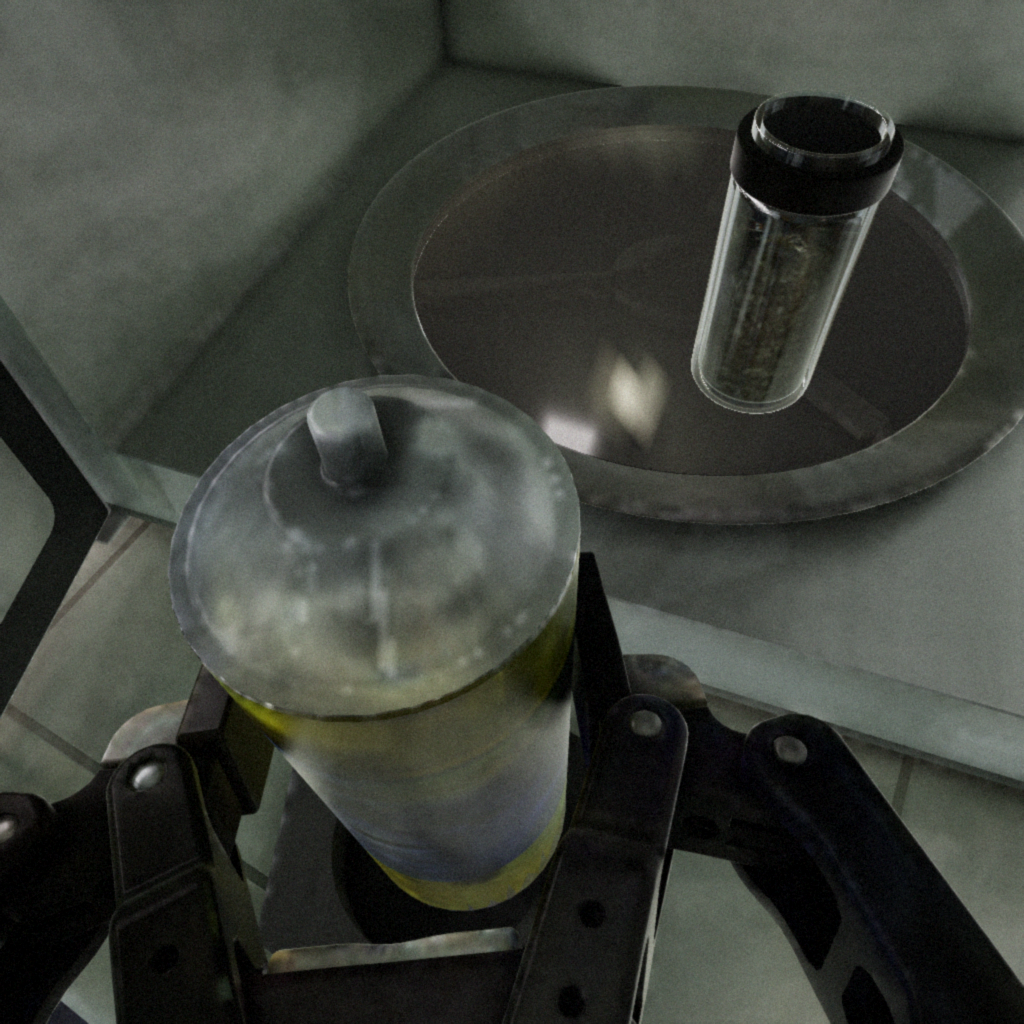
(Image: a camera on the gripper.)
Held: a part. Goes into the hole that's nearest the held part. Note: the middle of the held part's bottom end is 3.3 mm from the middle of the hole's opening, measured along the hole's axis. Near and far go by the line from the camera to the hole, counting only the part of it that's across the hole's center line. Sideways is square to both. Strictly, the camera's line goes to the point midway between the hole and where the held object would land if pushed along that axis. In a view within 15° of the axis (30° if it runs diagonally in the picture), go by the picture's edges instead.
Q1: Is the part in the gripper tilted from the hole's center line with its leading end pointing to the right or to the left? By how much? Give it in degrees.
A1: right, 1.1 degrees
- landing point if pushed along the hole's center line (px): [467, 804]
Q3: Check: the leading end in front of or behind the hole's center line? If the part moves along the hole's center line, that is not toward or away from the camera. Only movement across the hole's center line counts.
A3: behind
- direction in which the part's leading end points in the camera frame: [0.04, 0.59, 0.81]
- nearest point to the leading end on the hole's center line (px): [439, 836]
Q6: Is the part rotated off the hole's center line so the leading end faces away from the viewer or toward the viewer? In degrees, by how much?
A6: away, 0.2 degrees
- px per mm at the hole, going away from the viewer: 3.6
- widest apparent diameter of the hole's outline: 234 px
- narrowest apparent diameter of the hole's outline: 214 px
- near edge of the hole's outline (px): [476, 956]
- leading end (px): [466, 801]
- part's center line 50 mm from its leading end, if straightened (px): [451, 741]
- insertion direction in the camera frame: [0.02, 0.59, 0.80]
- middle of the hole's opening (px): [440, 839]
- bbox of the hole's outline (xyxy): [331, 733, 548, 963]
